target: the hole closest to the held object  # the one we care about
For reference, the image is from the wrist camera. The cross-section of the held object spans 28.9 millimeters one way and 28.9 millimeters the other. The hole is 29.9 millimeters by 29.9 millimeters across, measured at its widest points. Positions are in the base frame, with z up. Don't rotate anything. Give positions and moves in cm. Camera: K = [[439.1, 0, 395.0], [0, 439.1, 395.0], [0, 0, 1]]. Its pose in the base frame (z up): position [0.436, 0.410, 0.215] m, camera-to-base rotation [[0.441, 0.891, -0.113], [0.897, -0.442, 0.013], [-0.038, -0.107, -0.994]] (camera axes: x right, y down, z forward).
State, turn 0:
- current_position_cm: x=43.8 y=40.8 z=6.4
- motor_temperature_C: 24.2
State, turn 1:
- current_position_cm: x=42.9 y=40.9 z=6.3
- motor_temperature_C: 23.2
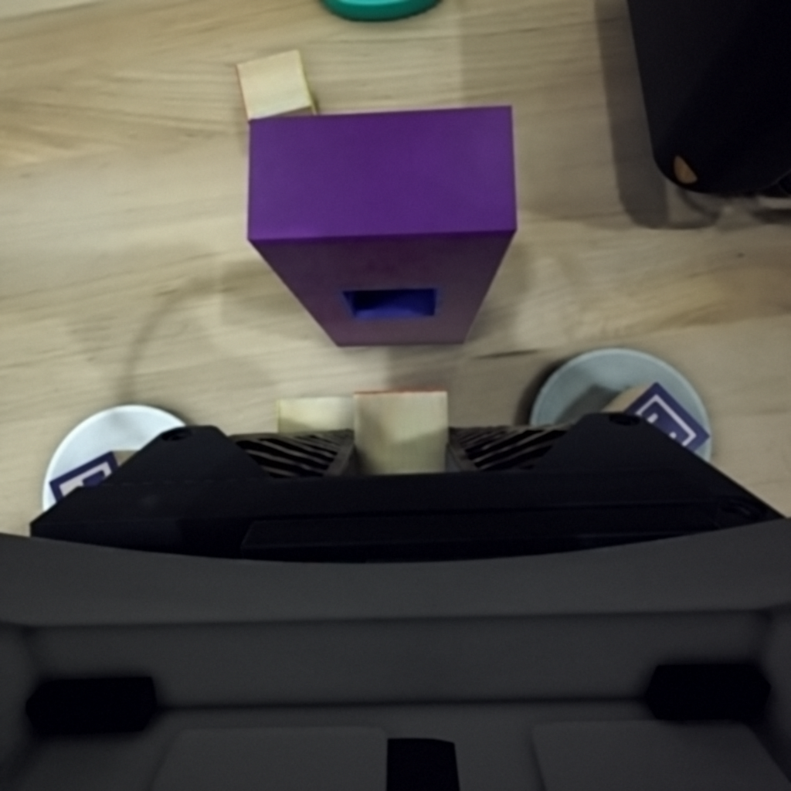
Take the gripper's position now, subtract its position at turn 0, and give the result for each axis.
x=-0.9 y=0.1 z=-0.1

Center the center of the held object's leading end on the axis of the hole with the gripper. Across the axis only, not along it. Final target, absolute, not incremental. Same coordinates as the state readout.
x=42.8 y=40.7 z=6.6

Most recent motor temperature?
23.2 C
